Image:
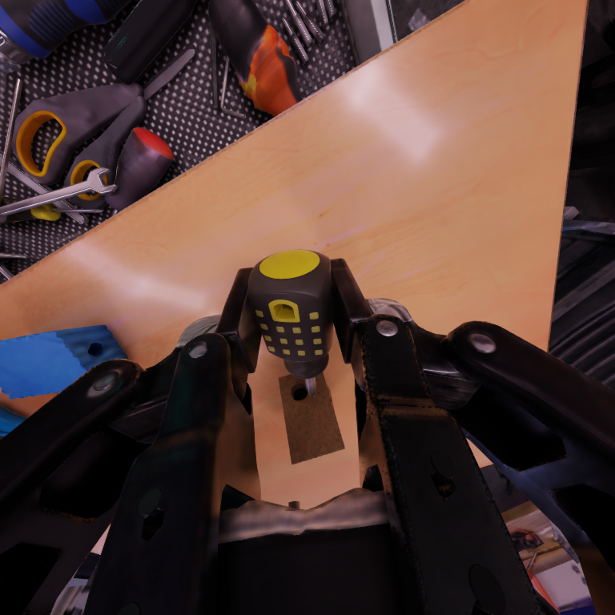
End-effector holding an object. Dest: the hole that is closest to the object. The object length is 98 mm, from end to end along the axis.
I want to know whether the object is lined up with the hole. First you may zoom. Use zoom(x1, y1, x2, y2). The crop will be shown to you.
zoom(280, 340, 380, 440)
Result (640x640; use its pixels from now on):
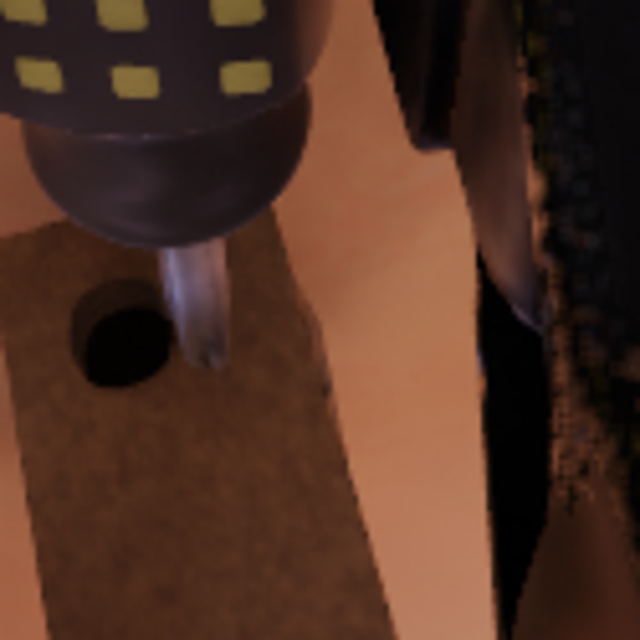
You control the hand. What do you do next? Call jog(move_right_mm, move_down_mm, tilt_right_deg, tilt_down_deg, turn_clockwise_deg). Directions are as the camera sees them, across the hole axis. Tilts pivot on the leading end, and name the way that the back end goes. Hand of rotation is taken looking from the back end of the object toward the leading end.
jog(-10.6, -5.4, 1, 14, 0)
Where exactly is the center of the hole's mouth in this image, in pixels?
[121, 332]
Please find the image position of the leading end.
[211, 360]
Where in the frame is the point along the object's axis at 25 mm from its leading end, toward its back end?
[188, 223]
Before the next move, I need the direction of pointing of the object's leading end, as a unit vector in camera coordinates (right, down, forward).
[0.10, 0.76, 0.64]
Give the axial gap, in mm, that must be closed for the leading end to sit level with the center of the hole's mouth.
10.4 mm
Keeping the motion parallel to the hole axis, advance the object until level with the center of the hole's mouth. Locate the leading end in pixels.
[217, 382]
